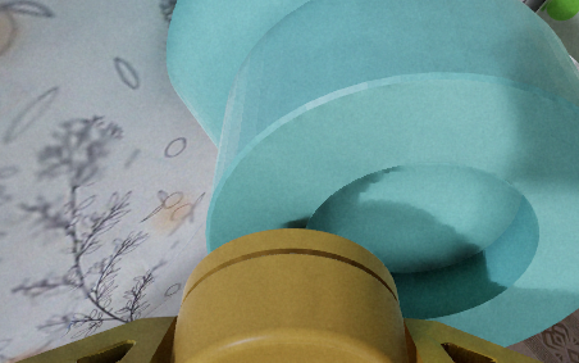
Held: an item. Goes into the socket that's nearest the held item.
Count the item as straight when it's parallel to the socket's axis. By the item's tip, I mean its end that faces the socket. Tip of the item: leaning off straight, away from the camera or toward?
Away
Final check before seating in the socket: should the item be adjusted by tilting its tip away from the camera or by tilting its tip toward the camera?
It should be adjusted by tilting its tip 4° toward the camera.
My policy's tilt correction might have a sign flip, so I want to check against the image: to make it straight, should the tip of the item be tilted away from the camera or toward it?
The tip should be tilted toward the camera.
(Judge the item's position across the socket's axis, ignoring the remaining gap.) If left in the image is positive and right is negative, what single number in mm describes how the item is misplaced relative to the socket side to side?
+19.0 mm
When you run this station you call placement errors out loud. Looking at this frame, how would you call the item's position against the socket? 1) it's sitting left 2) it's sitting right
1
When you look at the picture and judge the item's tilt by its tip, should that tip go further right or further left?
The tip should go further right.
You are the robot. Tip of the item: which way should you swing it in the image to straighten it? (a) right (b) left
a
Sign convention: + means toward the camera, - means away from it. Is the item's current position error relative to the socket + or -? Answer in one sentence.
The error is +.
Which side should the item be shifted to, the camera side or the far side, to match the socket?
The far side, 1.6 mm.
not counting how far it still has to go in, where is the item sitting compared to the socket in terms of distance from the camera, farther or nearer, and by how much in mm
nearer, 1.6 mm
